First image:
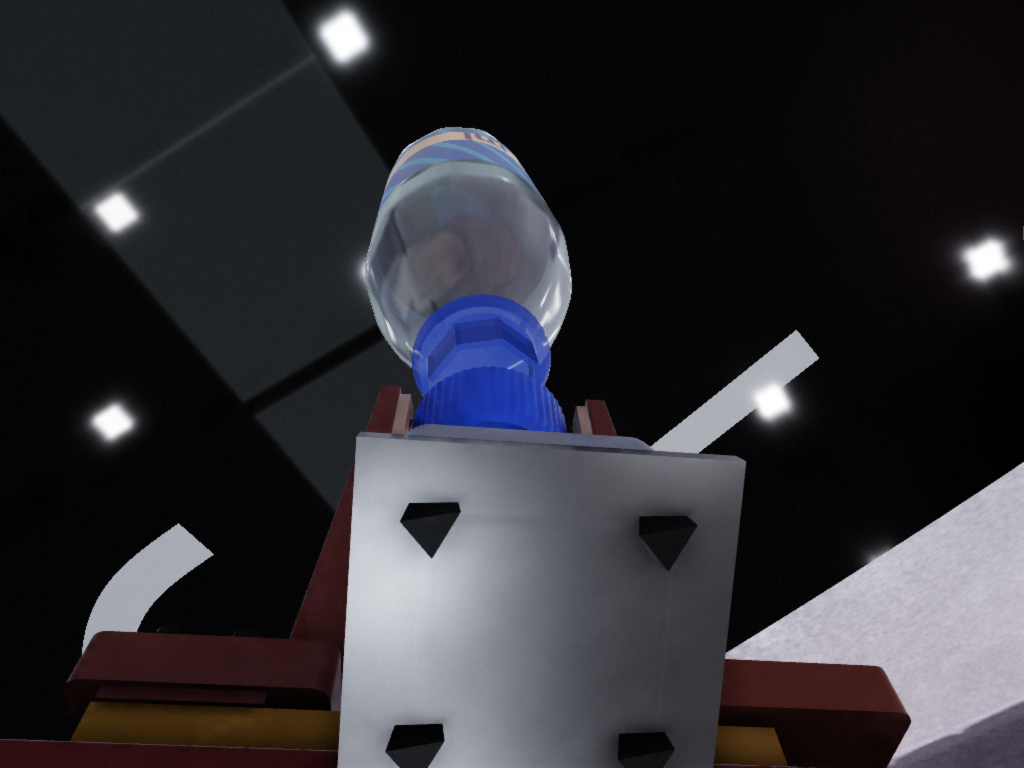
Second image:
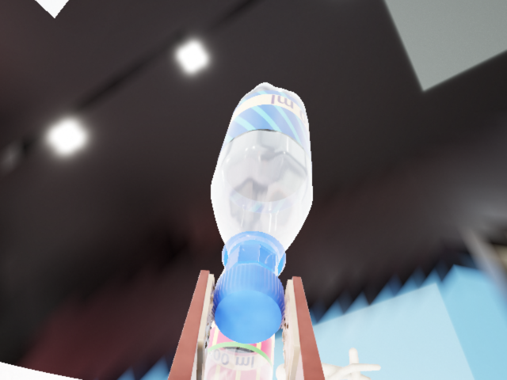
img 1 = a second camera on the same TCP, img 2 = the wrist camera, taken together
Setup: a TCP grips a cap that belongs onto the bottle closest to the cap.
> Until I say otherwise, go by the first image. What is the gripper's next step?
Tilt the cap's rear end 4° right and 6° to the near side, pivoting on its leading end. Move the cap 3.0 mm to the near side. Then push it straight on.
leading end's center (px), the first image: (489, 432)
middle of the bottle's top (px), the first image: (486, 392)
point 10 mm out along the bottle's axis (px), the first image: (489, 414)
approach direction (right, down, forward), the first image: [-0.09, -0.42, 0.90]
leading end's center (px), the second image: (249, 293)
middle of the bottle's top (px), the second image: (251, 280)
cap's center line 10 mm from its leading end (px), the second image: (248, 308)
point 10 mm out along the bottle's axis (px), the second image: (249, 295)
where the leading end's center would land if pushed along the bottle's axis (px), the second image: (251, 275)
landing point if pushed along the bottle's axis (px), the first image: (485, 405)
